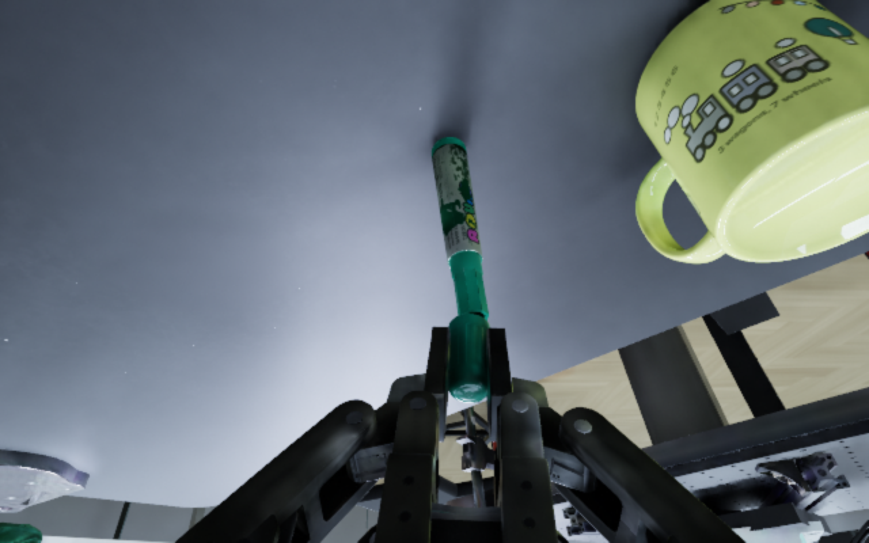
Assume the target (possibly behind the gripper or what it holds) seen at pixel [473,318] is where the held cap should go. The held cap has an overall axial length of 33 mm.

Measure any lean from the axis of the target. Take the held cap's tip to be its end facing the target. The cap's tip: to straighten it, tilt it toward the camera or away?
Toward, by 16°.
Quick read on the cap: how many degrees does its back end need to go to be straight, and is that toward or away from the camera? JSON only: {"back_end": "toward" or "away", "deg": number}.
{"back_end": "away", "deg": 16}
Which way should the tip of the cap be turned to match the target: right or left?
Left
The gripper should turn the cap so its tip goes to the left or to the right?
So the tip goes to the left.
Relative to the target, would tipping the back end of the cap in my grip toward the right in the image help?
Yes
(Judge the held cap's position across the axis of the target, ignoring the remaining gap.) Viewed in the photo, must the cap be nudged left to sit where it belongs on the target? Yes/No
No
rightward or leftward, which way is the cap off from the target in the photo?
leftward
